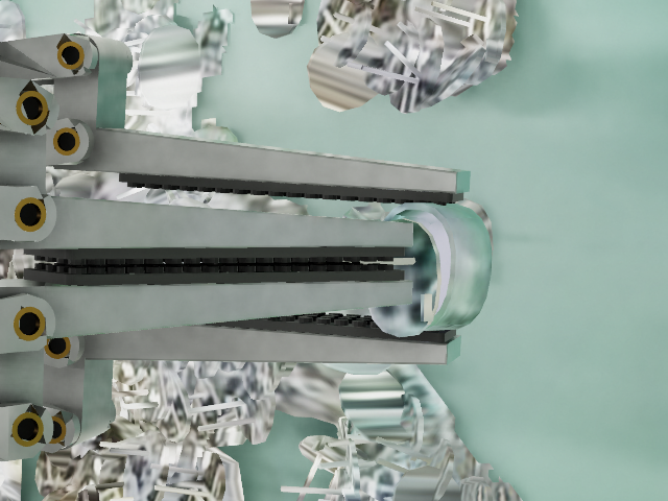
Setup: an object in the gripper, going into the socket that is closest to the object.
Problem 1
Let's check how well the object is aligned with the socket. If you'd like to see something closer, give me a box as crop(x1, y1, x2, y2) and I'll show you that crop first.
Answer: crop(330, 160, 590, 420)
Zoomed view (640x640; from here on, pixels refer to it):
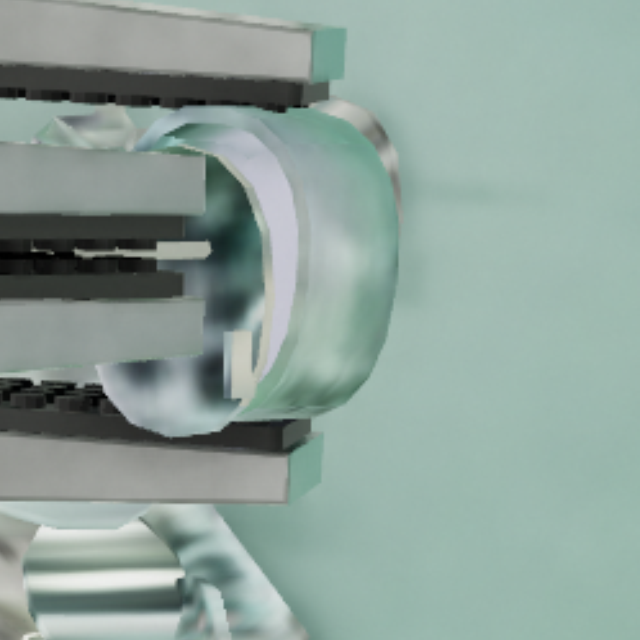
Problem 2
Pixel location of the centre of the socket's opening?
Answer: x=204, y=262
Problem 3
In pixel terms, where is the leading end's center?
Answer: x=183, y=291
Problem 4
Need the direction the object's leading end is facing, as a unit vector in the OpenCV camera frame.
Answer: [0.69, -0.02, 0.72]
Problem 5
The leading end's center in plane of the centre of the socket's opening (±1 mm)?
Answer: No
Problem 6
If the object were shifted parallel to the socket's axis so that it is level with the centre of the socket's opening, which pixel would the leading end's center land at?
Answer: x=281, y=288
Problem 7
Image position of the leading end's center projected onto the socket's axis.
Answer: x=106, y=264
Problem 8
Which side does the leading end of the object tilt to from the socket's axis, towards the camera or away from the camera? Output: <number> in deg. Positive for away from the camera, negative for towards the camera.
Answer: -0.9
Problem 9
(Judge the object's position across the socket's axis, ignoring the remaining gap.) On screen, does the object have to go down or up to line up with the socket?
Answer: Up
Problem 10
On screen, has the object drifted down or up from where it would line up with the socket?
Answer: Down
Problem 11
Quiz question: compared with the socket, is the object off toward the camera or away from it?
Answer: Toward it
